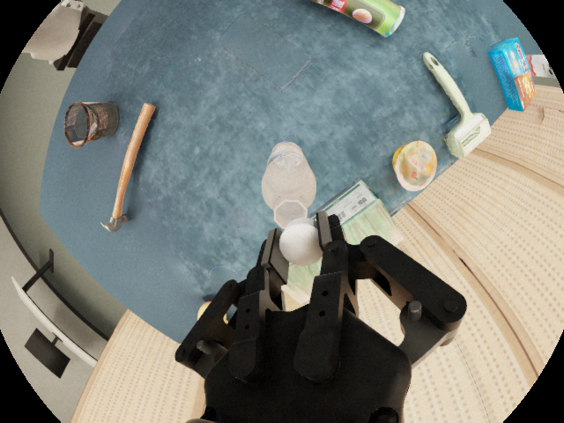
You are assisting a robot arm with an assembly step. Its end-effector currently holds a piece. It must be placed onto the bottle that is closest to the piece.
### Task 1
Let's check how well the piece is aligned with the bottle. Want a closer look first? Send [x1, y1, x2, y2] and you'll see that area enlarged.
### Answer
[250, 170, 350, 270]
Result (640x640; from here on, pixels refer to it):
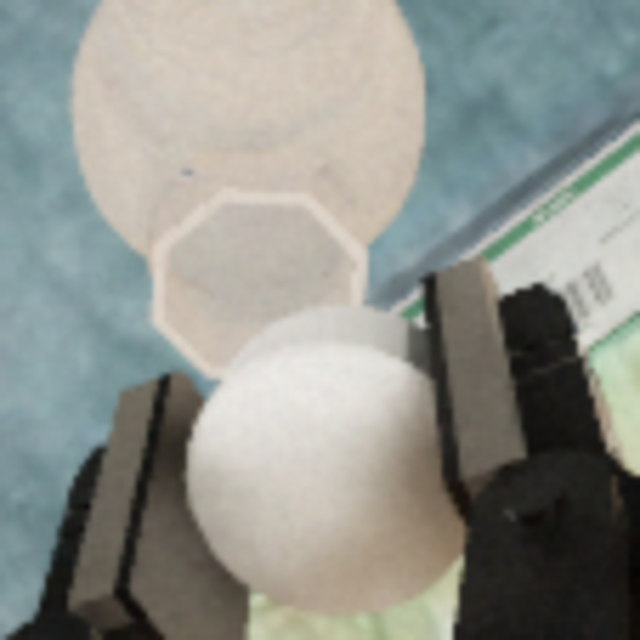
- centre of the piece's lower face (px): (347, 438)
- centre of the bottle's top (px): (258, 289)
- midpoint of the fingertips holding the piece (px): (335, 420)
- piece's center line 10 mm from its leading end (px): (336, 473)
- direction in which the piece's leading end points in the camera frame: [0.22, -0.25, 0.94]
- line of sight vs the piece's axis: 22.6 deg
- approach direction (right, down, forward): [0.01, -0.43, 0.90]
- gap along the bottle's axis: 8.1 mm
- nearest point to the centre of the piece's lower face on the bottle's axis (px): (260, 323)
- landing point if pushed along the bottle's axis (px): (341, 400)
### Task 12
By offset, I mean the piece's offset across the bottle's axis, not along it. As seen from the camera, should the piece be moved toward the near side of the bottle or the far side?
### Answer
near
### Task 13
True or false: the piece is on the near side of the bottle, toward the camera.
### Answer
False
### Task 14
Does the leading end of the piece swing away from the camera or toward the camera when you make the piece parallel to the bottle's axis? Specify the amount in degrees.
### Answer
toward, 12.4 deg
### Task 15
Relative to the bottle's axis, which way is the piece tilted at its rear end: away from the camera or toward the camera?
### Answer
toward
